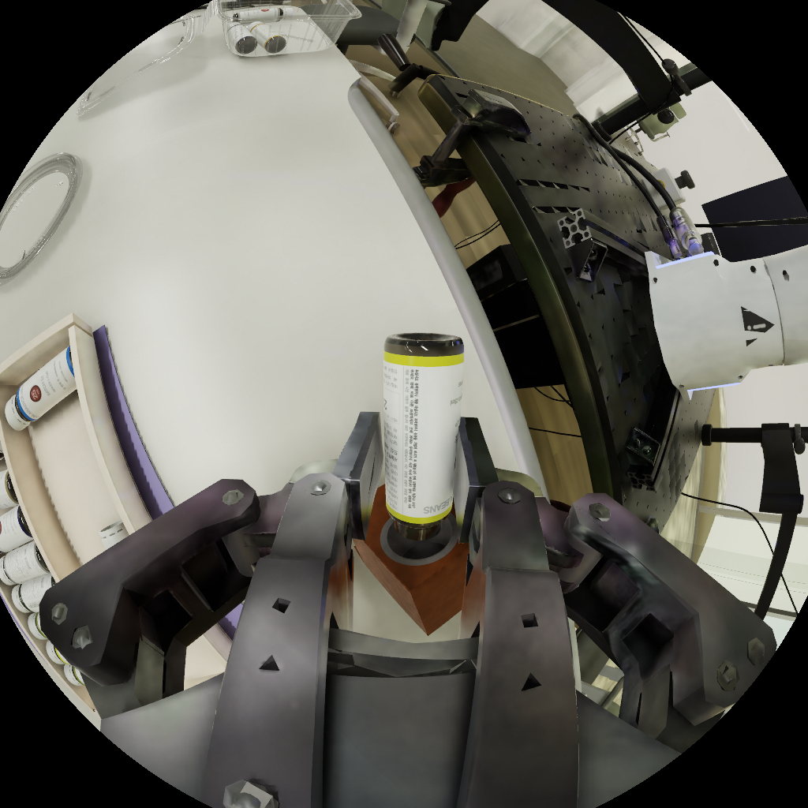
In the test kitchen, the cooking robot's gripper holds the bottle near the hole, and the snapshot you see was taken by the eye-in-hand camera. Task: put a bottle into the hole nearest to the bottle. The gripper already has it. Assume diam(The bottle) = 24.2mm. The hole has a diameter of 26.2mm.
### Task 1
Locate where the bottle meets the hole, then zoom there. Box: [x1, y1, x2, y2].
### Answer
[160, 270, 550, 660]
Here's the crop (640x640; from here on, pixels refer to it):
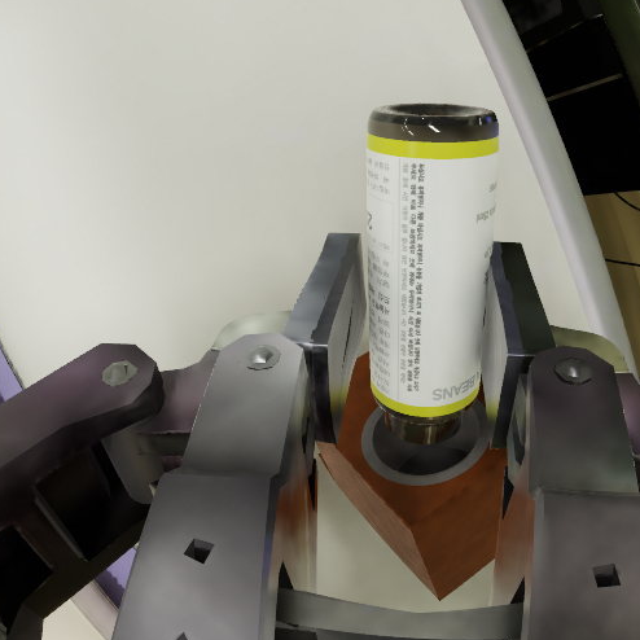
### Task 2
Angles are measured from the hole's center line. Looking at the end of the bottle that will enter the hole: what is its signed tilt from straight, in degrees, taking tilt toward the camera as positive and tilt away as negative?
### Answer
6°
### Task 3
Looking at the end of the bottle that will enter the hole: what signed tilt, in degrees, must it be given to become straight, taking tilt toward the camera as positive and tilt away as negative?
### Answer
-6°
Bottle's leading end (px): (423, 417)
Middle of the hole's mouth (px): (425, 431)
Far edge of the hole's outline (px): (416, 395)
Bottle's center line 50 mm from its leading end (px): (430, 214)
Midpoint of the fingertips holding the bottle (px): (427, 281)
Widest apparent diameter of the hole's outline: 108 px
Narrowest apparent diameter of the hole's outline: 80 px
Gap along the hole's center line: 5.4 mm
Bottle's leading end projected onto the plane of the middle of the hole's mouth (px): (427, 432)
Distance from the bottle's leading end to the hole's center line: 0.5 mm
